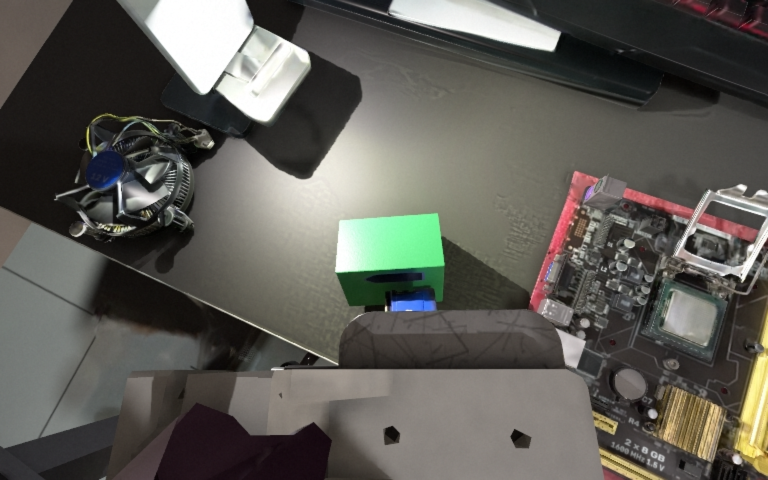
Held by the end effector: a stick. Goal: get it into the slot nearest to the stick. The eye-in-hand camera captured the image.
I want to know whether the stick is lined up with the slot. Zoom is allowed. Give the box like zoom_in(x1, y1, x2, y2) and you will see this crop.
zoom_in(340, 220, 480, 360)
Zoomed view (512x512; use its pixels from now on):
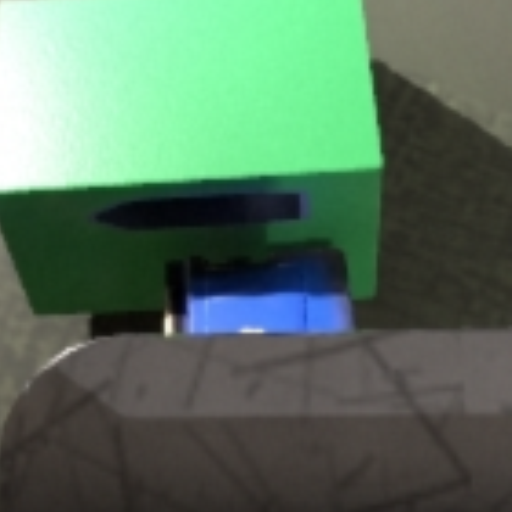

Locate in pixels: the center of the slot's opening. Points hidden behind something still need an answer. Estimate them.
(197, 211)

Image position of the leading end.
(253, 259)

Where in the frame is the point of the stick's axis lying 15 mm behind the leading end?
(257, 321)

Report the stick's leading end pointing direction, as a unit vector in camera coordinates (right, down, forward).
[0.01, -0.63, 0.78]

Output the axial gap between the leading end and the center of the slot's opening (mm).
3.1 mm

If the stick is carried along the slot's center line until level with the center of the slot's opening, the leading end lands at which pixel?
(253, 244)

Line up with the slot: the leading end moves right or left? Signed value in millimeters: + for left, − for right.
+9.9

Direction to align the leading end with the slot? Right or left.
Left

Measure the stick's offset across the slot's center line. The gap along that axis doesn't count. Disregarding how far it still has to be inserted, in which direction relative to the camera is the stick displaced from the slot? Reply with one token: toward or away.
away

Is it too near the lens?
No

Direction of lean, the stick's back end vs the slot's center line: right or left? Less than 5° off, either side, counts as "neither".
neither

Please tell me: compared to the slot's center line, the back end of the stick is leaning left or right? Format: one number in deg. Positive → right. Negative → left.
0

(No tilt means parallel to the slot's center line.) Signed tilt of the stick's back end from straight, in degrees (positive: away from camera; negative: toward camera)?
-14°

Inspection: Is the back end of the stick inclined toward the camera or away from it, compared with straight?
The back end is inclined 14° toward the camera.

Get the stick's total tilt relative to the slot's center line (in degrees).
14°
